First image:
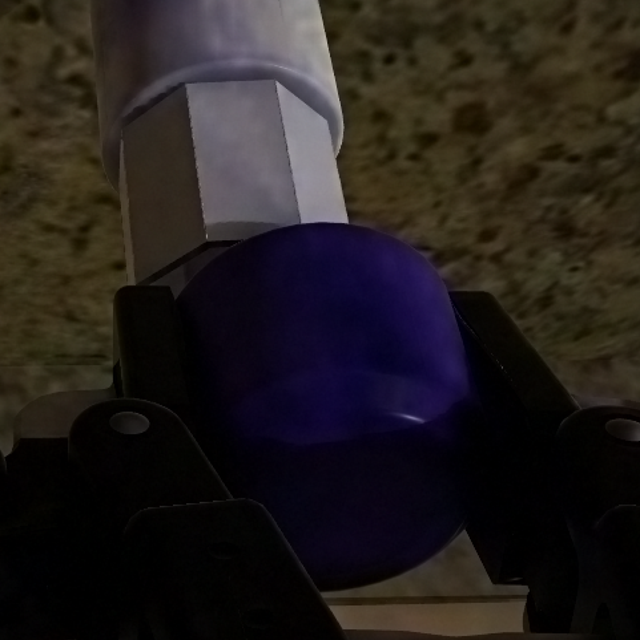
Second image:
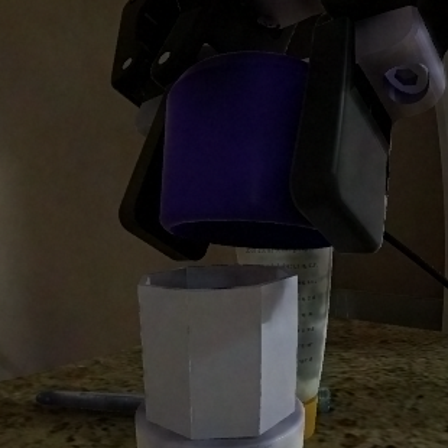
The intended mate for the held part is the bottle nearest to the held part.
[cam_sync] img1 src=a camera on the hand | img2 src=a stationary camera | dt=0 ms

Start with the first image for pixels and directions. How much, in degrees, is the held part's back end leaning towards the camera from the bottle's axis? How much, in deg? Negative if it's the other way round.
14
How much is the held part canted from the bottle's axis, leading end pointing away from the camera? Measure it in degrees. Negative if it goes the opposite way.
14
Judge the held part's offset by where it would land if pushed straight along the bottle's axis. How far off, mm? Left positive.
-7.3 mm
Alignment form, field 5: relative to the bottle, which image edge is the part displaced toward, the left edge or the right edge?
Right edge
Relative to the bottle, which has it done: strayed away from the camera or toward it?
toward
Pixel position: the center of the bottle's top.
(242, 306)
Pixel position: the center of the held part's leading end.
(303, 327)
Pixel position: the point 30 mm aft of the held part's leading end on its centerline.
(340, 506)
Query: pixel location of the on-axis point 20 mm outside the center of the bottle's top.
(261, 435)
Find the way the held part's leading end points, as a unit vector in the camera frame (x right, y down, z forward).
[0.01, -0.71, 0.71]
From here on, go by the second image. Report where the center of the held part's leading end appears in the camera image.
(254, 238)
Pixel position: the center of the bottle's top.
(215, 275)
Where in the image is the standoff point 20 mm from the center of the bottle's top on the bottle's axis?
(209, 170)
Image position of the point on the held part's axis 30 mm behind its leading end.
(258, 91)
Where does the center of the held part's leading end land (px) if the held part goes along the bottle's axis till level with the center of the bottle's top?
(256, 274)
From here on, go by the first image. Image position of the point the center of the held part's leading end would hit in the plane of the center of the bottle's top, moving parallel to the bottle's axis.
(296, 285)
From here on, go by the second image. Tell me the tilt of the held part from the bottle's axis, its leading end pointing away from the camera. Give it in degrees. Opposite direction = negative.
-12
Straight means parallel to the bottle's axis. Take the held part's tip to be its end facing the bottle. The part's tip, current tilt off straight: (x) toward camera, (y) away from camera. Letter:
x
